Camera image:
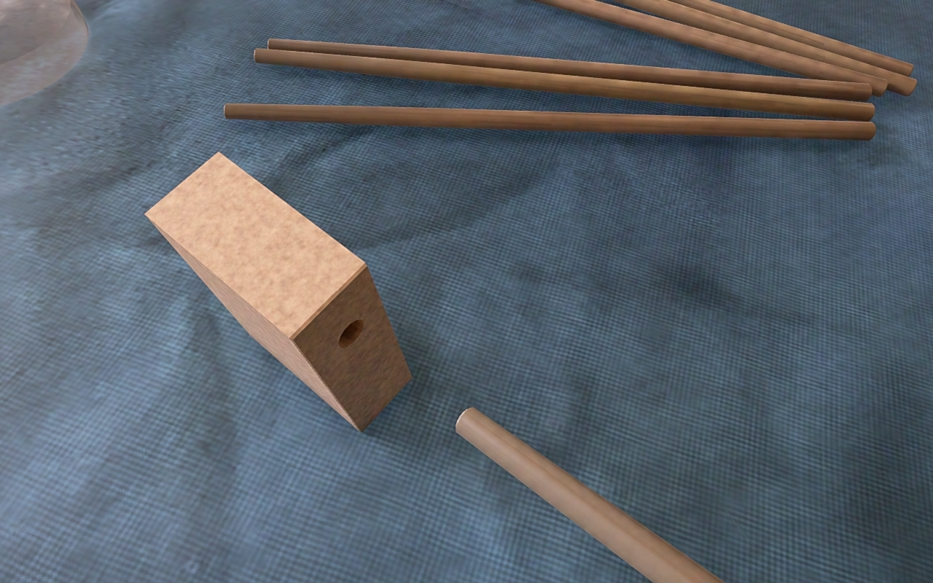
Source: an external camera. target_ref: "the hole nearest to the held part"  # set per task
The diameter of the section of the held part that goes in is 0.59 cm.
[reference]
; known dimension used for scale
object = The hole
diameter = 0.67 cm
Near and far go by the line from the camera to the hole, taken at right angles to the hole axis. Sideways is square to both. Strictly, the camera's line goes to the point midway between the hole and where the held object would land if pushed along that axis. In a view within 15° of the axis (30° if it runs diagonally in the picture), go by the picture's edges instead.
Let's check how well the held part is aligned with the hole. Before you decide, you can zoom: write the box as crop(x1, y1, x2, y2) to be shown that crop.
crop(210, 263, 530, 583)
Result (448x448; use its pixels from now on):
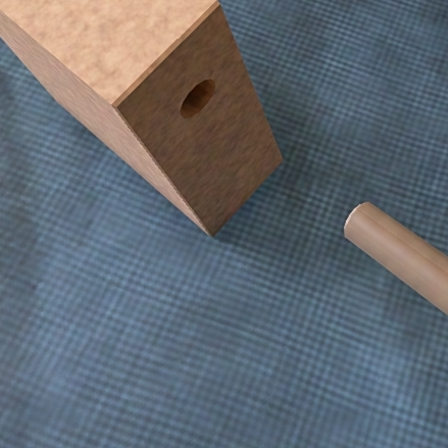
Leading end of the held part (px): (354, 217)
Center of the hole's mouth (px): (197, 98)
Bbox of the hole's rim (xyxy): [180, 79, 214, 118]
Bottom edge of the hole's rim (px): (182, 117)
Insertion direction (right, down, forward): [-0.76, -0.55, 0.34]
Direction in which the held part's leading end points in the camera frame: [-0.77, -0.48, 0.42]
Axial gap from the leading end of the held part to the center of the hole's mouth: 29.3 mm
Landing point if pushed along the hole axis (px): (186, 80)
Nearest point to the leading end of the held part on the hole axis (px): (359, 230)
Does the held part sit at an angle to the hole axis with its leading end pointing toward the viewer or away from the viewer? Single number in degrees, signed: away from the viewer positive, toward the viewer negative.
+5.4
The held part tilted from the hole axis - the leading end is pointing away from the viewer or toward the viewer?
Away
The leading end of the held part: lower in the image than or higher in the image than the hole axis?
Higher
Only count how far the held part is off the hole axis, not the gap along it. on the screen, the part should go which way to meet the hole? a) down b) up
a
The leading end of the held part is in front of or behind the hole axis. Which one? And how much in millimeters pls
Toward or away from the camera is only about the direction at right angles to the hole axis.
6.3 mm in front
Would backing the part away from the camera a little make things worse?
No
